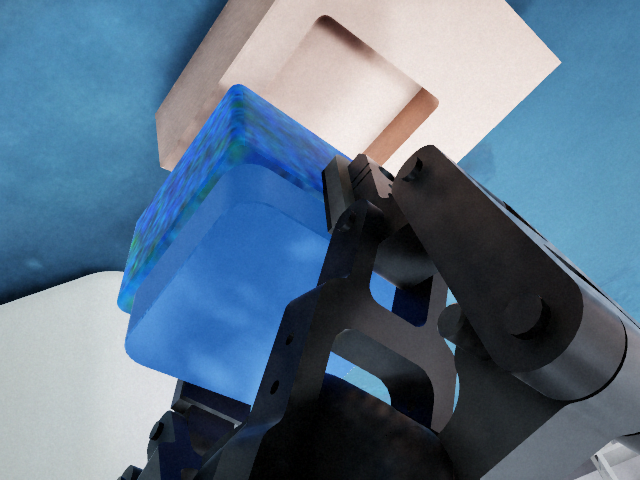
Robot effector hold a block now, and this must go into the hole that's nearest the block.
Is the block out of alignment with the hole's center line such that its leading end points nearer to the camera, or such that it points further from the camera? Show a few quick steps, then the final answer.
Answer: Leading end at (261, 204)
50 mm back along its center line: (270, 298)
If it were straight, that would be at (293, 317)
The difference has a component of 22.3 px nearer to the camera
At about 2.11 px/mm, that's 22.3 / 2.11 = 10.6 mm
Its tail end leans asin(10.6 / 50) = 12° that way, so its leading end points further from the camera
So: Further

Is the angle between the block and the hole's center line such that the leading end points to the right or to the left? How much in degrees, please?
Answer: Right, 4°

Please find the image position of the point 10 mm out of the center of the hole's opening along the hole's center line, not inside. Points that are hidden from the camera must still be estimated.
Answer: (339, 142)

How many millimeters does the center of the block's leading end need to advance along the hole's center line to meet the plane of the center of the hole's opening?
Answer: 28.5 mm

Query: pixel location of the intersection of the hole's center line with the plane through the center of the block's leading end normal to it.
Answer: (354, 172)

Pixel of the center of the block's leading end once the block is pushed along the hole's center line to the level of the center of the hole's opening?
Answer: (248, 156)
